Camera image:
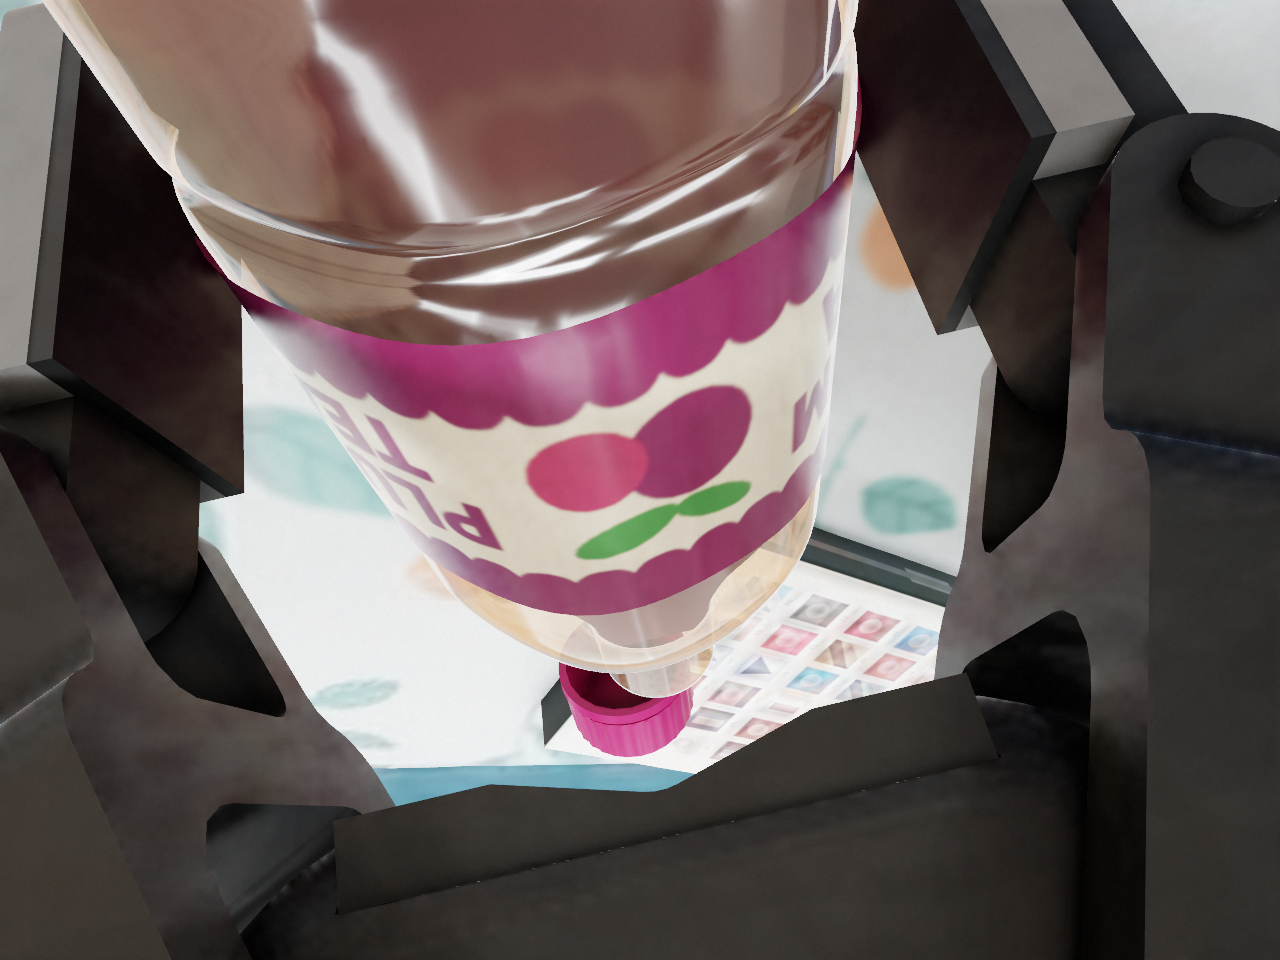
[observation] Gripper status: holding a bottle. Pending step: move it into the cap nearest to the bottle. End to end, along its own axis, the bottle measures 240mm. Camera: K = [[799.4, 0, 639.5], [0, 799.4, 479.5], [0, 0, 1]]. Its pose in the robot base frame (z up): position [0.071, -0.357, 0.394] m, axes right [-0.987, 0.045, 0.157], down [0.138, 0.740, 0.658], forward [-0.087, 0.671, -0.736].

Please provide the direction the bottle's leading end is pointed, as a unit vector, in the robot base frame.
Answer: [-0.11, 0.97, -0.19]

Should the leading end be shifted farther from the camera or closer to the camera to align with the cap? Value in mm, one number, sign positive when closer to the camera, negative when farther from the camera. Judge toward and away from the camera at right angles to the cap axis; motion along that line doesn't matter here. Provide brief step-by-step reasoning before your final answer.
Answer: Leading end at (657, 642), cap at (622, 658)
Gap along the axis ≈ 9.4 mm
Pushed straight in, it lands at (663, 666)
Its miss has a component of 18.9 px closer to the camera
Scale that way ≈ 3.58 px/mm
Offset = 18.9 / 3.58 = 5.3 mm
Answer: -5.3

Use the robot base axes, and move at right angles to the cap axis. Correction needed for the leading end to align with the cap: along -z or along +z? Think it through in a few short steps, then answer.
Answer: Move right ≈ -8.7 mm, along [-0.99, -0.10, -0.05]
Move farther from the camera ≈ 5.3 mm, along [0.05, 0.02, -1.00]
z: -8.7 × -0.05 + 5.3 × -1.0 = -4.9 mm
Answer: -z

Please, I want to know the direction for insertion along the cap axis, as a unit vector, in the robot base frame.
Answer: [-0.10, 0.99, 0.01]

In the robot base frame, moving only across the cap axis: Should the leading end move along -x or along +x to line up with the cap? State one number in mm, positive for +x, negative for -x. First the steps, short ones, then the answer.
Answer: Move right ≈ -8.7 mm, along [-0.99, -0.10, -0.05]
Move farther from the camera ≈ 5.3 mm, along [0.05, 0.02, -1.00]
x: -8.7 × -0.99 + 5.3 × 0.05 = 8.9 mm
Answer: 8.9

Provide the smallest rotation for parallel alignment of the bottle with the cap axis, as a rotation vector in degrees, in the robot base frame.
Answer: [12, 1, 0]

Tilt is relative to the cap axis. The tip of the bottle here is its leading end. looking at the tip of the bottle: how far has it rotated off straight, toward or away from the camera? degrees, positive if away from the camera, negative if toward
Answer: +12°

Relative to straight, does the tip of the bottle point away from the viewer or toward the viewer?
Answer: away

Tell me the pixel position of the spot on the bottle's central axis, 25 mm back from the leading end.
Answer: (644, 590)

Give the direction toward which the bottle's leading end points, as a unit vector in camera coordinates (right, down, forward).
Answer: [0.12, 0.58, 0.81]

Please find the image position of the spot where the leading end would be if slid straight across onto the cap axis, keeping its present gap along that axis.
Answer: (615, 634)
